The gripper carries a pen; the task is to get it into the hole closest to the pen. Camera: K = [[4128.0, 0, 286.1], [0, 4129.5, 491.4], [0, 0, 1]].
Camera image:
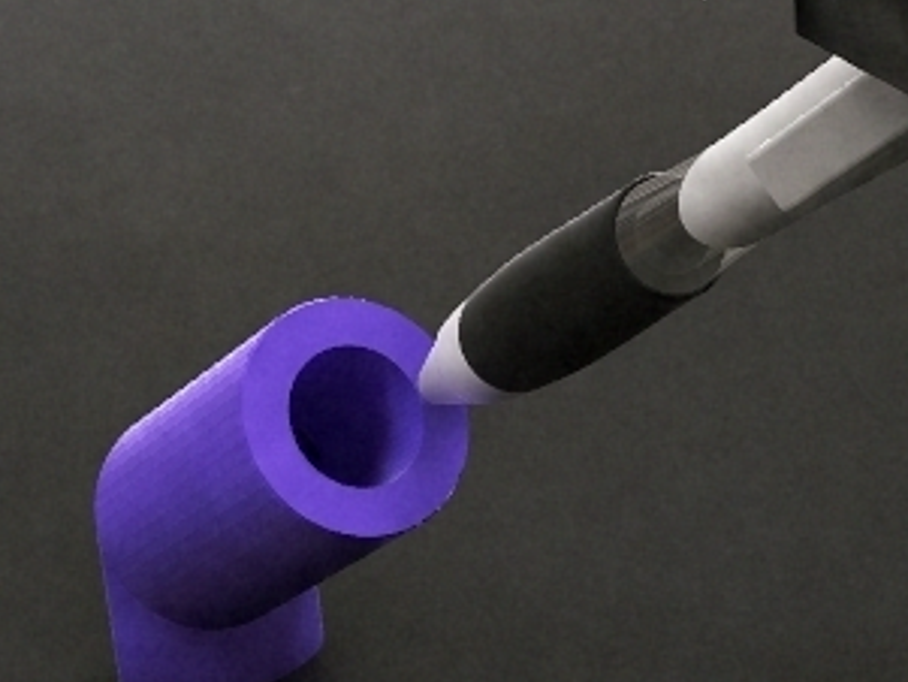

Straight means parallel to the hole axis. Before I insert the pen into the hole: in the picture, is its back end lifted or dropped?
Dropped
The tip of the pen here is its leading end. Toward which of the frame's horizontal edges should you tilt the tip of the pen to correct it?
Toward the bottom edge
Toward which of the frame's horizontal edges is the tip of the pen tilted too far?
Toward the top edge
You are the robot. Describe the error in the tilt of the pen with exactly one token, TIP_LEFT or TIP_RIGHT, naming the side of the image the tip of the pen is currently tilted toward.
TIP_RIGHT
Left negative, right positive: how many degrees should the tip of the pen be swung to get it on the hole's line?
-3°
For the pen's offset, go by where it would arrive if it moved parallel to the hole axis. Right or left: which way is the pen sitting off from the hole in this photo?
right
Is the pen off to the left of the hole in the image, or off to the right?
It's off to the right.
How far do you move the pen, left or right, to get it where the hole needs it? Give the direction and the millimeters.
8.2 mm left
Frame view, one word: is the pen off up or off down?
up
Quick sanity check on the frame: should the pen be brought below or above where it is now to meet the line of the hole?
Below
